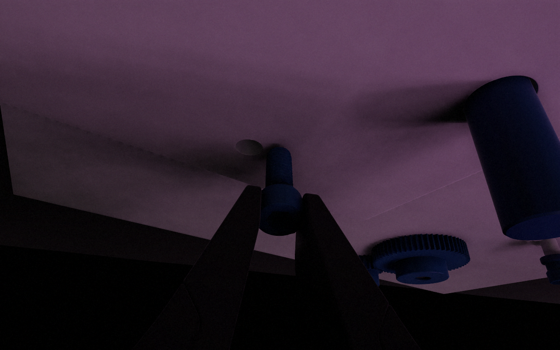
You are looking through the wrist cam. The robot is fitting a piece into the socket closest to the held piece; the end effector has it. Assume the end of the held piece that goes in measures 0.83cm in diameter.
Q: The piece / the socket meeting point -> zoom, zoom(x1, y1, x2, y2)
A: zoom(220, 120, 370, 270)
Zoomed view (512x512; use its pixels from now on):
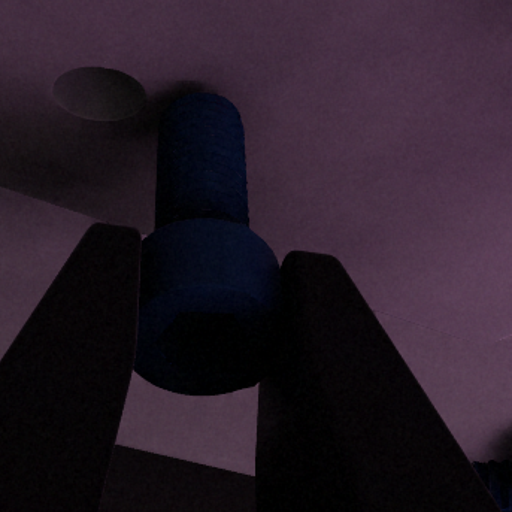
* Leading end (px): (200,127)
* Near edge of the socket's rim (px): (99,68)
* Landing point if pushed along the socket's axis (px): (202,99)
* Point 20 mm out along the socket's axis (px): (79,278)
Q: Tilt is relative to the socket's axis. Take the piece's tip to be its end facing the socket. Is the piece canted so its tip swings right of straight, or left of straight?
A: Left
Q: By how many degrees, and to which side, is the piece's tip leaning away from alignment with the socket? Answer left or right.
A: 2 degrees, left
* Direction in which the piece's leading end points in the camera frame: [-0.02, -0.65, 0.76]
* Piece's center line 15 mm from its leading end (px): (203,231)
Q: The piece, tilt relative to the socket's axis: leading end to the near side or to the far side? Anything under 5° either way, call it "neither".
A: Far side
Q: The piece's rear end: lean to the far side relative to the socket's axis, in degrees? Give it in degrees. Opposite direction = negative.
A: -19
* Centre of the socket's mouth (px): (99,95)
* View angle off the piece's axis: 37°
